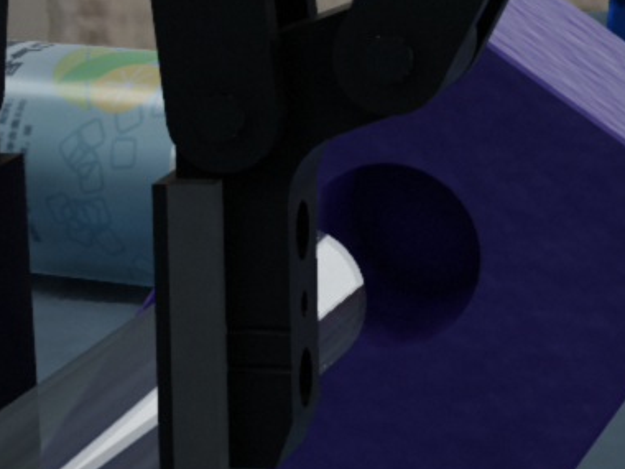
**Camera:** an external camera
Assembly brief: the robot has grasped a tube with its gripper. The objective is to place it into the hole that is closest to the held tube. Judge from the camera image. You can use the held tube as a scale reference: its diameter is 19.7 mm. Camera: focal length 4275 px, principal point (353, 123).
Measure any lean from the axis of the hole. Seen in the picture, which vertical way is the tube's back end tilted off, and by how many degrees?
Up, 1.6°
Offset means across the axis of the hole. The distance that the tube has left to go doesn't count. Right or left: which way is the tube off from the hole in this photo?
It's off to the left.
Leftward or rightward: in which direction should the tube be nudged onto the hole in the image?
Rightward
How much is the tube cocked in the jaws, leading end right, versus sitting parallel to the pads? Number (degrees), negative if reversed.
0.0
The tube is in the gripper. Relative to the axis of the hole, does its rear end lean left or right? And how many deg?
left, 0.3°
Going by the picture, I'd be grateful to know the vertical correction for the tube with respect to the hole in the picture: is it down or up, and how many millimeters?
Up, 3 mm
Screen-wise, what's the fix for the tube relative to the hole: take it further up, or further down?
Take it further up on the screen.
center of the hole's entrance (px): (387, 255)
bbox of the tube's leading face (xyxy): [219, 223, 366, 372]
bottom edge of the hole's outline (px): (387, 348)
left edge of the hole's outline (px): (295, 252)
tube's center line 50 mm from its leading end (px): (203, 369)
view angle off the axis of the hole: 15.4°
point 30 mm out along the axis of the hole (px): (343, 300)
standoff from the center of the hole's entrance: 13 mm
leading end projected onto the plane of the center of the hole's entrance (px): (313, 278)
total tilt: 1.7°
